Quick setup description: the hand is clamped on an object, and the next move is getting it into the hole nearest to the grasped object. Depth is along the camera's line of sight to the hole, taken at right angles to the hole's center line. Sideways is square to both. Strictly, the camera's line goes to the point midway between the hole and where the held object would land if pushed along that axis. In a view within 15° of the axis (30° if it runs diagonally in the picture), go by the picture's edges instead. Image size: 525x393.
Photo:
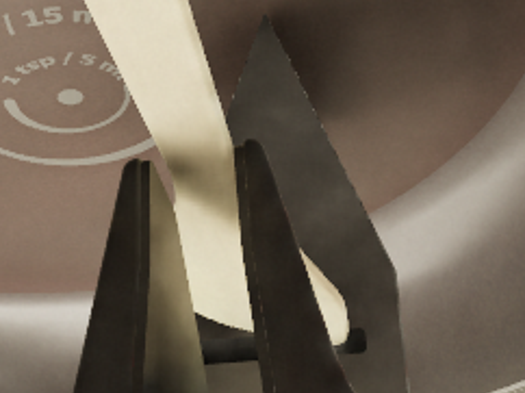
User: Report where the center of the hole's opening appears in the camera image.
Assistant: (277, 346)
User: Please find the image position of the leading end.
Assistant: (269, 329)
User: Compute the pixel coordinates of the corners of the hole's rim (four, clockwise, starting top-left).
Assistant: (191, 341), (365, 327), (367, 352), (191, 365)
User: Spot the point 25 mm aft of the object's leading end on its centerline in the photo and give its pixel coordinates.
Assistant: (247, 276)
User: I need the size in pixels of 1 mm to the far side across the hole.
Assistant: 5.6
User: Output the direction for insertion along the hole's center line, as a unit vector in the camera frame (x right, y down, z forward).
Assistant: [0.20, 0.51, 0.84]
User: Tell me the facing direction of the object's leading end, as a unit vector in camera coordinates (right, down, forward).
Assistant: [0.16, 0.48, 0.86]
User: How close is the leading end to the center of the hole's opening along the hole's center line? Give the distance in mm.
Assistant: 3.6 mm
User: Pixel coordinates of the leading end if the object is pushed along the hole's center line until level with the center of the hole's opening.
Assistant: (272, 336)
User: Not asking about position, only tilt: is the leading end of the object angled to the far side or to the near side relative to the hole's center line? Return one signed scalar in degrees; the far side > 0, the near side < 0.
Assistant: +2.4
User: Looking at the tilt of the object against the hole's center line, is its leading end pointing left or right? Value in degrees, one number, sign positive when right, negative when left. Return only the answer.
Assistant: -1.1
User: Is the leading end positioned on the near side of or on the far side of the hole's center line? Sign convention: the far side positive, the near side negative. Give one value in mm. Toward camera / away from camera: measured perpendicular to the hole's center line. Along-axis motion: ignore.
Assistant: +2.0
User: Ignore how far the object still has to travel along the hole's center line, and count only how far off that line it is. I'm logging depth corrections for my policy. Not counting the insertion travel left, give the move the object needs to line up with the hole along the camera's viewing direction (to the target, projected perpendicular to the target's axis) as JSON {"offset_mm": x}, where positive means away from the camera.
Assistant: {"offset_mm": -2.0}
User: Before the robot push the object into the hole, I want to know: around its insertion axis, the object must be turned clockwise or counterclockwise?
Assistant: Counterclockwise
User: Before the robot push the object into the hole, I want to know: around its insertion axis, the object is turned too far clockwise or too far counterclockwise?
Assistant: Too far clockwise
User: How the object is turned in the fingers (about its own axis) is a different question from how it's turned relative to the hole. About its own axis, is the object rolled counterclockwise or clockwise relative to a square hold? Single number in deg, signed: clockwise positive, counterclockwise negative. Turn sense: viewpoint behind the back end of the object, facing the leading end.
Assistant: +21.8
